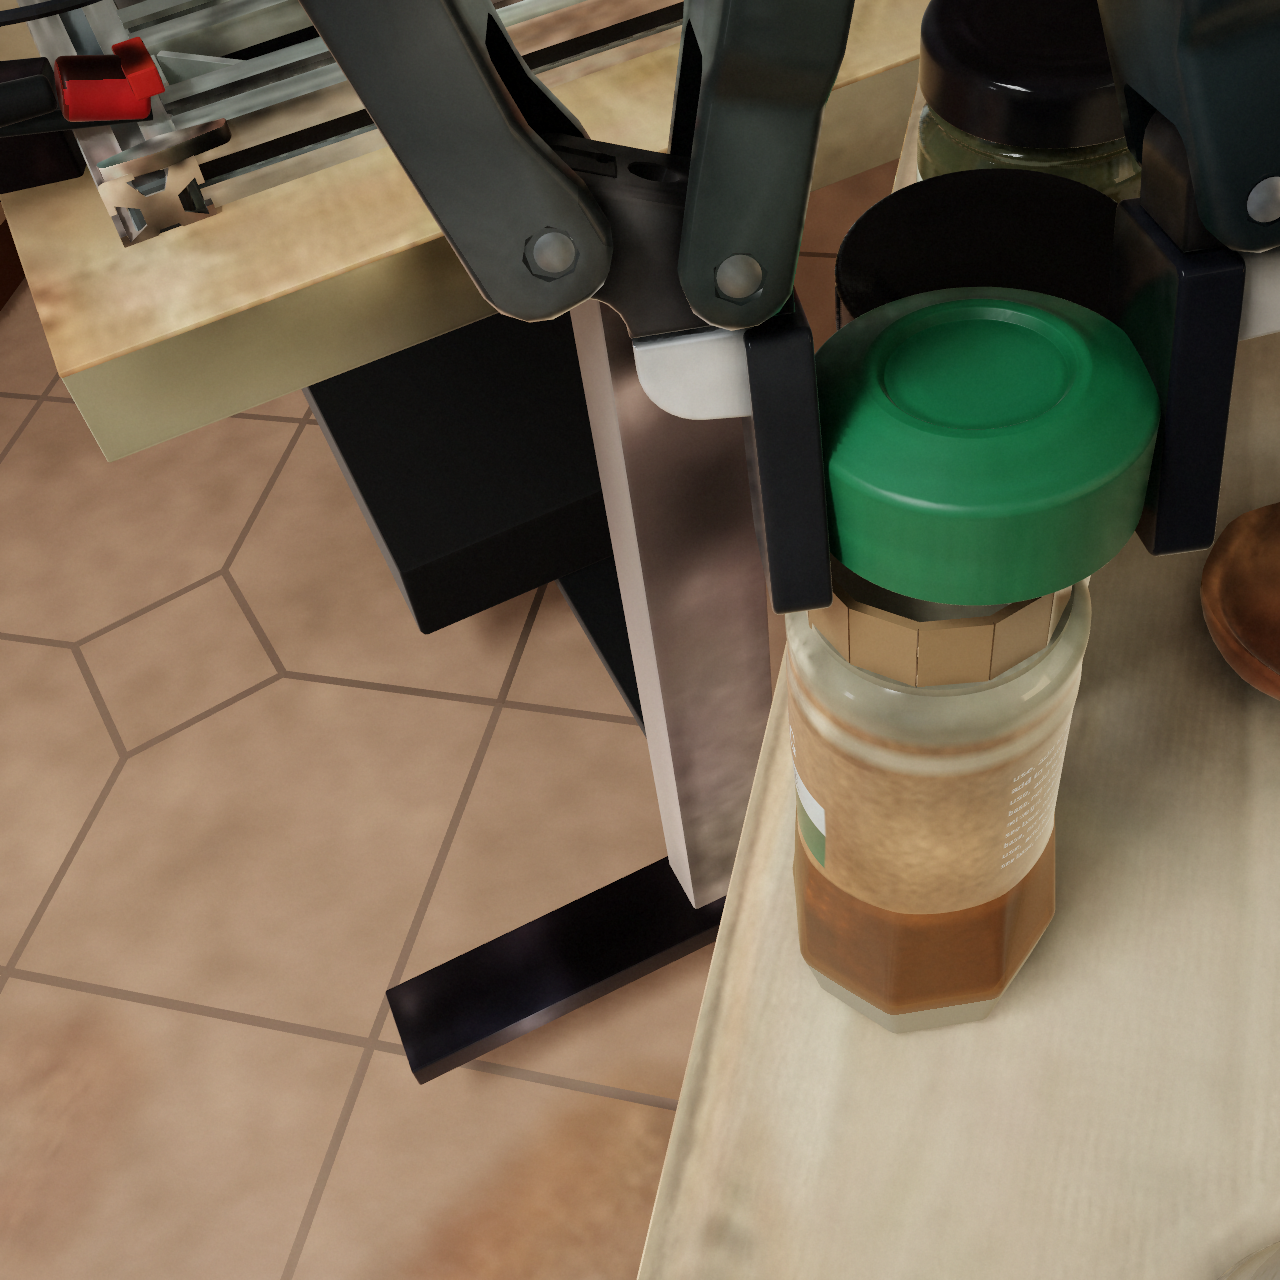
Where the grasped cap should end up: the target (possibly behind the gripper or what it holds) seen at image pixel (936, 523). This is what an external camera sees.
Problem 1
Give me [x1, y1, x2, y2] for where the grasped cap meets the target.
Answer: [720, 380, 1250, 910]
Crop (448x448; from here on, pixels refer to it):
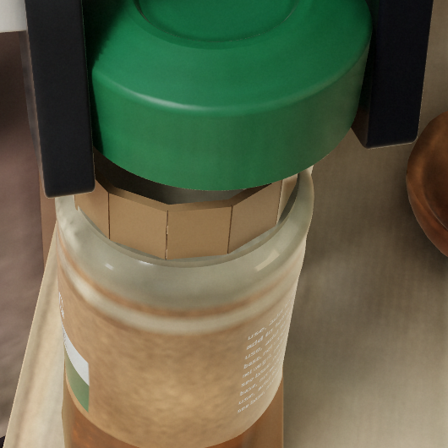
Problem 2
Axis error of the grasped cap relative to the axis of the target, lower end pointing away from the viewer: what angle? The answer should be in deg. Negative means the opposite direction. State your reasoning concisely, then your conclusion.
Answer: If it were straight, the grasped cap would be seen about 44° from end-on
It's seen about 48° from end-on
Its back end leans 48 - 44 = 4° away from the viewer, so its lower end points toward the viewer
Answer: -4
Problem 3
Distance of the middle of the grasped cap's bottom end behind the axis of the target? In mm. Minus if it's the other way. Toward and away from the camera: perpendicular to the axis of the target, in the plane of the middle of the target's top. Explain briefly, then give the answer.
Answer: Lower end at (211,90), target at (182,121)
Gap along the axis ≈ 8.0 mm
Pushed straight on, it lands at (209,127)
Its miss has a component of 4.9 px toward the viewer
Scale that way ≈ 4.92 px/mm
Offset = 4.9 / 4.92 = 1.0 mm
Answer: -1.0
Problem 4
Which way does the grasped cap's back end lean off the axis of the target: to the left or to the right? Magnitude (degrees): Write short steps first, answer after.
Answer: Lower end at (211,90)
10 mm back along its center line: (214,37)
If it were straight, that would be at (215,40)
The difference has a component of 1.5 px to the left
At about 7.35 px/mm, that's 1.5 / 7.35 = 0.2 mm
Its back end leans asin(0.2 / 10) = 1° that way, so its lower end points to the right
Answer: 1° left
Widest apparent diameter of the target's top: 234 px
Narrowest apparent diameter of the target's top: 170 px
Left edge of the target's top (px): (67,116)
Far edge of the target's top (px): (188,40)
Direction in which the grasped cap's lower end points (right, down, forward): [0.13, 0.67, 0.73]
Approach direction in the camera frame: [0.12, 0.62, 0.78]
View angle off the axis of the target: 42°
